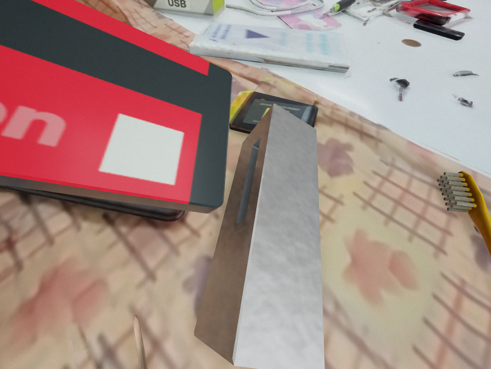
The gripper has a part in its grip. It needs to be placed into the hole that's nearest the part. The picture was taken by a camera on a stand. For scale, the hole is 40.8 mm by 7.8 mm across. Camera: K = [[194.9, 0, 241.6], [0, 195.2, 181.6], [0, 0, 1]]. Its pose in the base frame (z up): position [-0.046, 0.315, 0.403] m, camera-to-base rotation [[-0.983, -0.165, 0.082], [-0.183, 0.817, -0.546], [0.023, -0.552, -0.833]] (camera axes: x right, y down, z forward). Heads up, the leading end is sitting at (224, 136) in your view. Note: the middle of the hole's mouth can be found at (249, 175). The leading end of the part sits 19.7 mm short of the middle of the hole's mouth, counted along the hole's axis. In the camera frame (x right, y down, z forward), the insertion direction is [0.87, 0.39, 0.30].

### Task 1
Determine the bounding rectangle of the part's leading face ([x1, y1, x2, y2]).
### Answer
[214, 72, 233, 214]

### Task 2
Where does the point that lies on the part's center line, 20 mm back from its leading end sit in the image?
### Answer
(136, 108)

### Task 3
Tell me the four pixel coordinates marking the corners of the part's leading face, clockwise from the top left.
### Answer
(233, 72), (223, 208), (214, 214), (225, 88)

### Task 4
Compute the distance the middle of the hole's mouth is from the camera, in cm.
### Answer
8.1 cm

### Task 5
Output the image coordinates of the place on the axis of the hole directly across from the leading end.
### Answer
(206, 155)

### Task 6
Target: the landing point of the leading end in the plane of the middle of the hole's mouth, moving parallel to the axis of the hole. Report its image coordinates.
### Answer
(287, 168)

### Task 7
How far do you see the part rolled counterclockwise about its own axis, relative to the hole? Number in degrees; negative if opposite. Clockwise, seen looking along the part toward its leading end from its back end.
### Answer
-5

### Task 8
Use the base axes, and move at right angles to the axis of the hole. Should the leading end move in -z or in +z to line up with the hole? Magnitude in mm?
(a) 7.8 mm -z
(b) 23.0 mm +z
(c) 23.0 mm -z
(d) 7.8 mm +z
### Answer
c

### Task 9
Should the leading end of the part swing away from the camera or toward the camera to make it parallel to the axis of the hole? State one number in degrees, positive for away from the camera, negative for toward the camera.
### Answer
-7

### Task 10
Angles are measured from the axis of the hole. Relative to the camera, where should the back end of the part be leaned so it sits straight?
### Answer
Away from the camera

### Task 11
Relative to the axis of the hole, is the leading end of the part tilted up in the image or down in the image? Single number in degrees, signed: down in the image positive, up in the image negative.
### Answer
-10

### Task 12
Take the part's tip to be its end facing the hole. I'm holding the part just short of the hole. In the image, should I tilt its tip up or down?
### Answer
Down

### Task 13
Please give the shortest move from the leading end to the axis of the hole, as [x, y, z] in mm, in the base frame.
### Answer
[11.4, -11.7, -23.0]

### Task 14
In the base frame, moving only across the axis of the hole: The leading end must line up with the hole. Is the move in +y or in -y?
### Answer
-y

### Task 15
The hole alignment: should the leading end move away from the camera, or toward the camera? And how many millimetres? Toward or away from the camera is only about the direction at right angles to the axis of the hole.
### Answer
27.1 mm away

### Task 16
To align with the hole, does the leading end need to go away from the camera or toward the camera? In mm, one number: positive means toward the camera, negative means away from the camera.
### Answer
-27.1

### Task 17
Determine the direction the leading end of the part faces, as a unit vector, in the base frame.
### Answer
[-0.88, -0.22, -0.42]

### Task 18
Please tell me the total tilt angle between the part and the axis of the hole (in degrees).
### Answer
13
